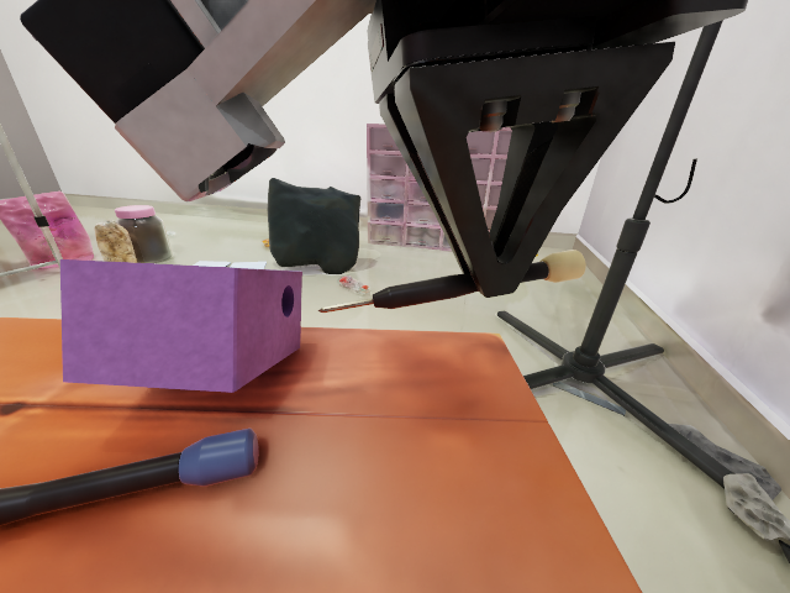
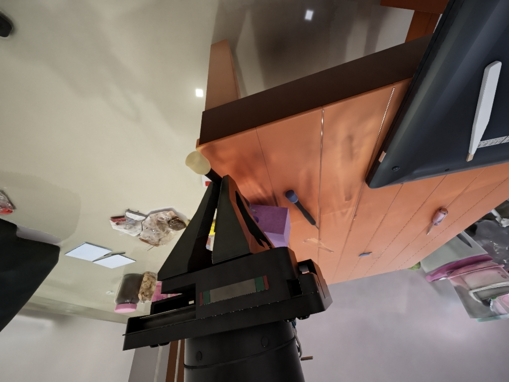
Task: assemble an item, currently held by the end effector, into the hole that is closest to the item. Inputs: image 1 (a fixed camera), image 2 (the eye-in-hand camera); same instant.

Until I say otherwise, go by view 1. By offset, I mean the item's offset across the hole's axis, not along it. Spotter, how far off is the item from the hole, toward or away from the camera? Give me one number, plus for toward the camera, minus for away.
+6.0 mm

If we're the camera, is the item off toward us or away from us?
toward us

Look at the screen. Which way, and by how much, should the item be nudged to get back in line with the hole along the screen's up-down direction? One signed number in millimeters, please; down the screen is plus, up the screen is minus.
-3.4 mm

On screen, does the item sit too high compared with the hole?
No

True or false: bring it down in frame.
False

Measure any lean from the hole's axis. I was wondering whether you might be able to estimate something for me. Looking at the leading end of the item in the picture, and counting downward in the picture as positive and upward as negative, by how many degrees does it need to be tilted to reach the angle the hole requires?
-13.5°

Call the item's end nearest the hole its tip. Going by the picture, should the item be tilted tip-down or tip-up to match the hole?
tip-up

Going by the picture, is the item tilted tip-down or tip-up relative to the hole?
tip-down

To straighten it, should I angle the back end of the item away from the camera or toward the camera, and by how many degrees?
Toward the camera, 7.3 degrees

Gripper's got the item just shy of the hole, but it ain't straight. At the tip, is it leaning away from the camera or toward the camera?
Toward
